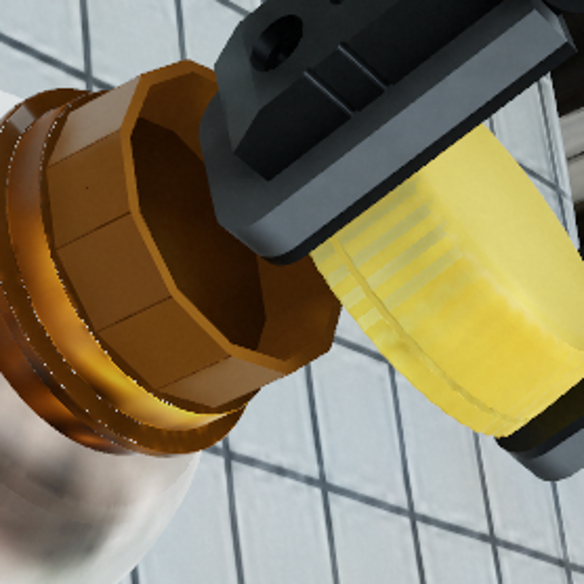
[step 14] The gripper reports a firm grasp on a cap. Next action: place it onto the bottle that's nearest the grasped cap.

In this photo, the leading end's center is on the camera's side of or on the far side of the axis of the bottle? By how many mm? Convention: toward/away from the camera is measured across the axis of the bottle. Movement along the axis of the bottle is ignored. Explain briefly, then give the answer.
Leading end at x=397, y=280, bottle at x=238, y=214
Gap along the axis ≈ 6.7 mm
Pushed straight on, it lands at x=347, y=303
Its miss has a component of 60.2 px away from the camera
Scale that way ≈ 5.22 px/mm
Offset = 60.2 / 5.22 = 11.5 mm
=> far side, 11.5 mm

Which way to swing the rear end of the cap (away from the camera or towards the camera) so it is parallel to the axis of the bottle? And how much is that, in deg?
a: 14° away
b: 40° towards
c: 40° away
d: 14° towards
d

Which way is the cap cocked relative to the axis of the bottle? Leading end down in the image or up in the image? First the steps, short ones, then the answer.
Leading end at x=397, y=280
10 mm back along its center line: x=471, y=224
If it were straight, that would be at x=474, y=245
The difference has a component of 20.0 px up in the image
At about 9.76 px/mm, that's 20.0 / 9.76 = 2.0 mm
Its rear end leans asin(2.0 / 10) = 12° that way, so its leading end points down in the image
=> down
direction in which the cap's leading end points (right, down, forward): [-0.78, 0.57, 0.26]
